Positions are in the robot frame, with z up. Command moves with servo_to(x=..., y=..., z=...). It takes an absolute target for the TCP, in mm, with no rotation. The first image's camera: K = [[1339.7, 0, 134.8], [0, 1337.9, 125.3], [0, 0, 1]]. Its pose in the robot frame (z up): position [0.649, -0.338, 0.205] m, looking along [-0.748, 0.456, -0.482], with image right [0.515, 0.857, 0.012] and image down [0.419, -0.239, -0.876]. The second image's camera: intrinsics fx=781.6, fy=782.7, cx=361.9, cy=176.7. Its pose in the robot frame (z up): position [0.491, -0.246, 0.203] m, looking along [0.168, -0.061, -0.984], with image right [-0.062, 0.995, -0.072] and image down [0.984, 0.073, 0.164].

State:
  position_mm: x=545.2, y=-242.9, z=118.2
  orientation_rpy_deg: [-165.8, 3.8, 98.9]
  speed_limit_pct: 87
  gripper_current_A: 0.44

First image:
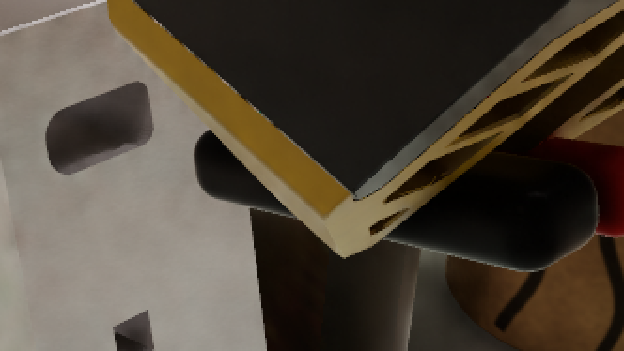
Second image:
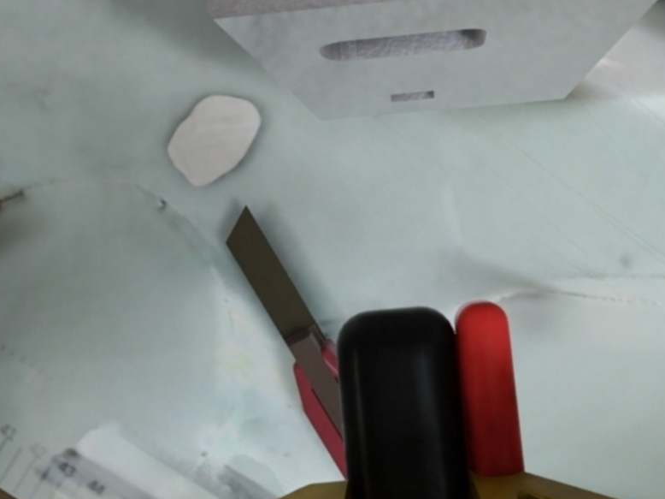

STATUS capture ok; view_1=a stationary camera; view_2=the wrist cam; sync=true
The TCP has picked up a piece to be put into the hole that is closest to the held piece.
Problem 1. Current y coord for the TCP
-242.9

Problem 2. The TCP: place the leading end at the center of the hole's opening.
servo_to(x=515.4, y=-247.5, z=107.8)
